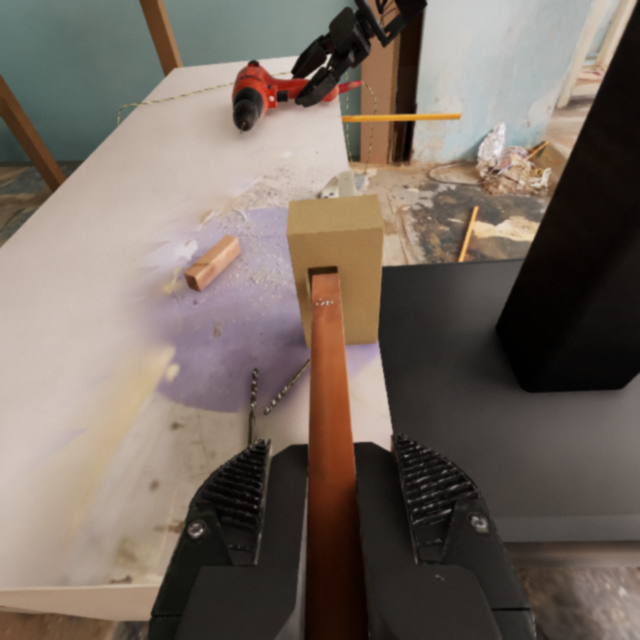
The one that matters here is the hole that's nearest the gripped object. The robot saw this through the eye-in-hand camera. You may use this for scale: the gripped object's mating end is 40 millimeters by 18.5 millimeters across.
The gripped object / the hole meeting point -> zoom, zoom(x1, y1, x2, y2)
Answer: zoom(180, 190, 490, 500)
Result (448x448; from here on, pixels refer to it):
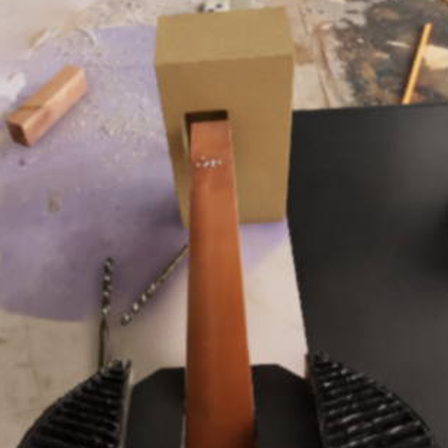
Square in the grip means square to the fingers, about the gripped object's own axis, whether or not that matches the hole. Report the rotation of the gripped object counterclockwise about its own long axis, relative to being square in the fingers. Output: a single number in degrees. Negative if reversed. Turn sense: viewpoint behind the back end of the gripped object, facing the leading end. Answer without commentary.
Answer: 2
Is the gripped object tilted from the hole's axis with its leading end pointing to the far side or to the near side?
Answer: Far side
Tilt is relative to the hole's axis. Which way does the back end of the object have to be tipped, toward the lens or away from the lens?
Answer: Away from the lens
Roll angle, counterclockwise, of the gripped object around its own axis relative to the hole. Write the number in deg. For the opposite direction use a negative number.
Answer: 1
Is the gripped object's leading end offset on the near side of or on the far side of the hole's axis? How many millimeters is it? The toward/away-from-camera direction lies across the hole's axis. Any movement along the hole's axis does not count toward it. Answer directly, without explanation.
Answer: Far side, 2 mm
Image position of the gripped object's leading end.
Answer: [213, 155]
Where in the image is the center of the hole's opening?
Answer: [206, 145]
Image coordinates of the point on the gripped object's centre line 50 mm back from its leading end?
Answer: [215, 225]
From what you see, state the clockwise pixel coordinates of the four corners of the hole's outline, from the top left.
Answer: [179, 112], [227, 109], [231, 174], [188, 177]
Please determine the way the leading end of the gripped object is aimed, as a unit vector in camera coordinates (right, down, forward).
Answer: [0.00, -0.64, 0.77]
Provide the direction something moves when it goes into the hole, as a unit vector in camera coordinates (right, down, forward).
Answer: [-0.02, -0.74, 0.67]
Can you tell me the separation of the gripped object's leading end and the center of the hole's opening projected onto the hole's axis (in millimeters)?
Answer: 6 mm
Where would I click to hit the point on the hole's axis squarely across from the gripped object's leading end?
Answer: [207, 153]
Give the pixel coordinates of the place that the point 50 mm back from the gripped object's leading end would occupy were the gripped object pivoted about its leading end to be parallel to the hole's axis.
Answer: [216, 236]
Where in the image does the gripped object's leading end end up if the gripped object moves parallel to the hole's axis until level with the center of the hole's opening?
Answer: [213, 148]
